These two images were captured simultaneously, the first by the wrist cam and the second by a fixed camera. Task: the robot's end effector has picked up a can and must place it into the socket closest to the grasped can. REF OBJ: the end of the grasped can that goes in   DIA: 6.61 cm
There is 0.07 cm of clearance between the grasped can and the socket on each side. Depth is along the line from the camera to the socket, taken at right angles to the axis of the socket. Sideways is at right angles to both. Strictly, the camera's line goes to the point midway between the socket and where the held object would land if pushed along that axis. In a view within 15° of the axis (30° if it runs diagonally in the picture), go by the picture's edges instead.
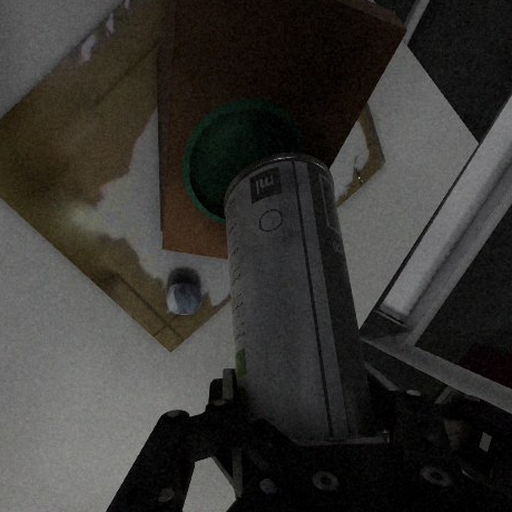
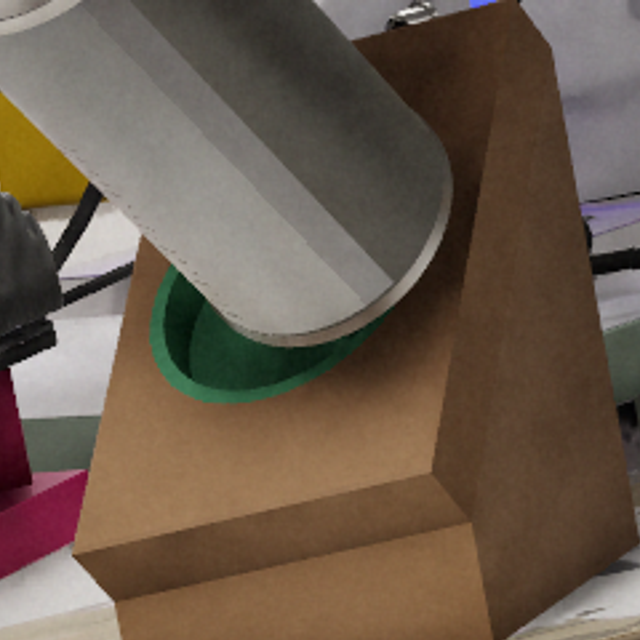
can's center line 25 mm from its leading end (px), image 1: (281, 238)
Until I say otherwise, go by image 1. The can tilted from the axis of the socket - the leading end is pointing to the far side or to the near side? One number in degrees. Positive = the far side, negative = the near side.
-10
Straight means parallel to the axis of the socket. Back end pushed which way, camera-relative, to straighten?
Toward the camera.
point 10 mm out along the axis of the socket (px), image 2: (265, 250)
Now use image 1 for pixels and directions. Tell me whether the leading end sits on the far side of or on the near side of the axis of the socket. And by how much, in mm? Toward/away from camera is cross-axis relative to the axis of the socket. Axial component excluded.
11.9 mm to the far side
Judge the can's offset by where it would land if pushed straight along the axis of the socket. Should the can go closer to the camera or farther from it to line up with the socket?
Closer
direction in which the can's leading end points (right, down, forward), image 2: [0.47, 0.43, 0.77]
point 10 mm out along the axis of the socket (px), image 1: (245, 185)
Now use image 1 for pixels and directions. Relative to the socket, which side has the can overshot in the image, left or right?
Right
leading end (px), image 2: (325, 222)
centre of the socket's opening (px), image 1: (244, 174)
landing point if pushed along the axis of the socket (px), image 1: (274, 185)
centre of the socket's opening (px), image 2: (285, 276)
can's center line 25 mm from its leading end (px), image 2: (275, 169)
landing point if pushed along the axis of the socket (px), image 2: (360, 265)
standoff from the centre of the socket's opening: 16.7 mm
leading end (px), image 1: (277, 203)
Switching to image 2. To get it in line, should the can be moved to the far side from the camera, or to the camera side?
To the far side from the camera, 14.5 mm.
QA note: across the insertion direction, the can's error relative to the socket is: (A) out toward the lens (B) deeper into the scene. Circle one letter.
A
